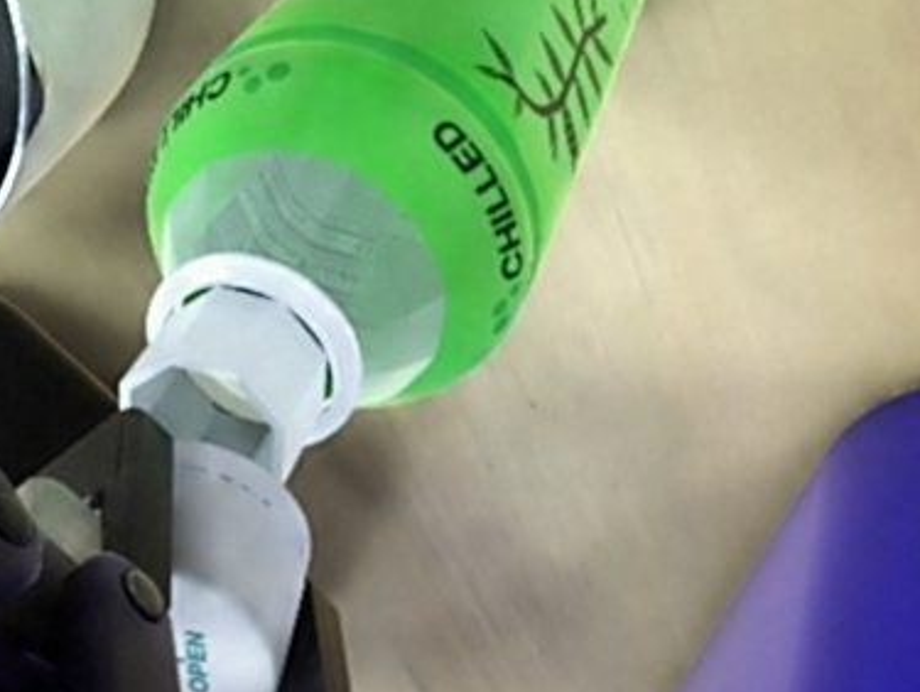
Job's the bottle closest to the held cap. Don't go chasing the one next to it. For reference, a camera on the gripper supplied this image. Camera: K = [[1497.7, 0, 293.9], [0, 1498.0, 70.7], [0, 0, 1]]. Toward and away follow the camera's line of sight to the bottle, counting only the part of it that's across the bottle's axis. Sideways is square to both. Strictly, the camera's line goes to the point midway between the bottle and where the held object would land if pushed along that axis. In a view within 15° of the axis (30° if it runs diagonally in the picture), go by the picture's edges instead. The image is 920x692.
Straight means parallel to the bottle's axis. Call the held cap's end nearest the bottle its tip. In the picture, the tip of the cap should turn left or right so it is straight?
right
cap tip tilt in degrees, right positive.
-9
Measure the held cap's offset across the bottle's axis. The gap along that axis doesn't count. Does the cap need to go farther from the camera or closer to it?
Closer to the camera, by 6 mm.
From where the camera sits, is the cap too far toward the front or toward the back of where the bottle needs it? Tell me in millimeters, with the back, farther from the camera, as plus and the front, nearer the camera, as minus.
+6 mm
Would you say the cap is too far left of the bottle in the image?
No
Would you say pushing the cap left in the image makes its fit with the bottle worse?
No
